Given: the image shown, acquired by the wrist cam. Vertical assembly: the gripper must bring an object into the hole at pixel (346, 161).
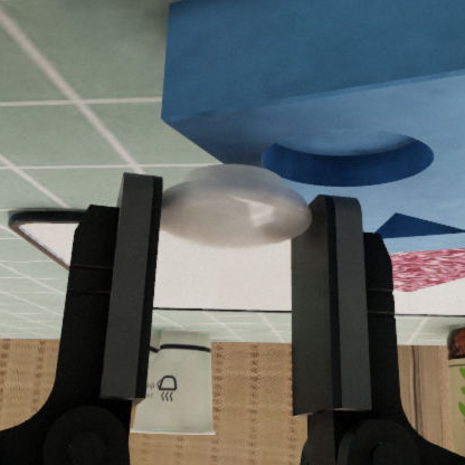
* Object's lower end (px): (233, 183)
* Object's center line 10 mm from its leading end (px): (231, 233)
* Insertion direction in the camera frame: [0.03, -0.94, 0.33]
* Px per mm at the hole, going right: 5.2
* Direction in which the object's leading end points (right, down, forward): [0.02, -0.92, 0.38]
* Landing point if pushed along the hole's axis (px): (234, 156)
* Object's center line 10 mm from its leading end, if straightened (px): (231, 234)
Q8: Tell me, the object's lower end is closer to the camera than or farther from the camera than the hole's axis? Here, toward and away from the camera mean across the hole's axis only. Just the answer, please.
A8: Closer
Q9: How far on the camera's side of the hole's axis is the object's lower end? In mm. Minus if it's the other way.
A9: 1.9
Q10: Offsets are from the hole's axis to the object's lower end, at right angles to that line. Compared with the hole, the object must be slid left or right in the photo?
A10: Right
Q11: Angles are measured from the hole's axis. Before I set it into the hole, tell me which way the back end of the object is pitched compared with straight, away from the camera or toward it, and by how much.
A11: Toward the camera by 2.8°
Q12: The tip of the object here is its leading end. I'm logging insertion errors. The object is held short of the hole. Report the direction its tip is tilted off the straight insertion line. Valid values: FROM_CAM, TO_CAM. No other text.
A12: FROM_CAM
